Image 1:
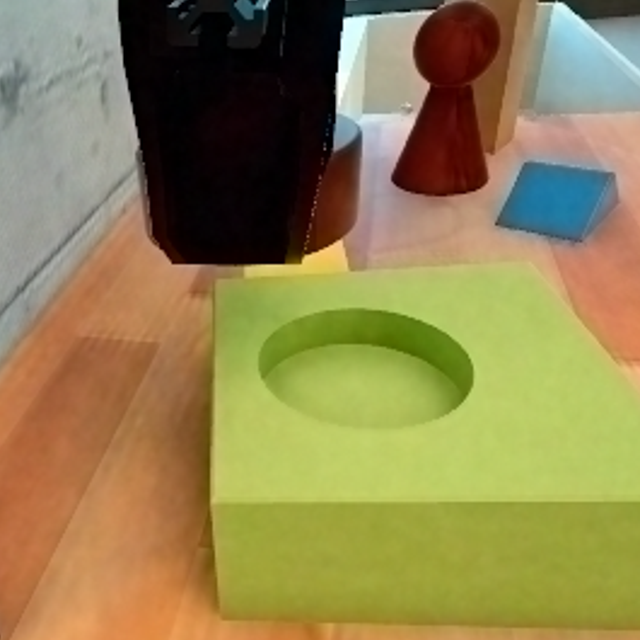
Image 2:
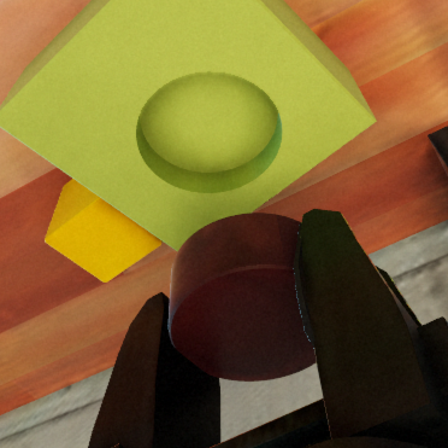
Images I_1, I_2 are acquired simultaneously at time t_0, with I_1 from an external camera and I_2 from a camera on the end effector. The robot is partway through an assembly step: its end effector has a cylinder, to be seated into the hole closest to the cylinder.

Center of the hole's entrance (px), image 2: (209, 136)
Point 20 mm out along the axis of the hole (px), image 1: (367, 275)
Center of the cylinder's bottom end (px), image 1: (248, 219)
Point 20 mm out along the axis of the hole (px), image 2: (210, 182)
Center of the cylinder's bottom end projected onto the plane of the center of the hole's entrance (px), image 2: (243, 191)
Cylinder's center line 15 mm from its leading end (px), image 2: (257, 323)
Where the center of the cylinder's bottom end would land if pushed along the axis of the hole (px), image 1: (252, 347)
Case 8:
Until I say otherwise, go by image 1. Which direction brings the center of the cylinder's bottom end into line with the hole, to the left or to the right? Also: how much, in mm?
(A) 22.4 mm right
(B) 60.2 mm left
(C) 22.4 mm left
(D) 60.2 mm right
A
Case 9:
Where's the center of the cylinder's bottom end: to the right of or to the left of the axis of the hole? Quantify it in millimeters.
Left, 22.4 mm
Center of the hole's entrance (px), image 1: (361, 361)
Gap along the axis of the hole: 30.2 mm
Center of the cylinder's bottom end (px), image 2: (251, 270)
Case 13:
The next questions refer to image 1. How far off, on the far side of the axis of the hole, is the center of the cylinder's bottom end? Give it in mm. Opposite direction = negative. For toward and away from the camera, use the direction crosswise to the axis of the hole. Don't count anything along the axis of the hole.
4.3
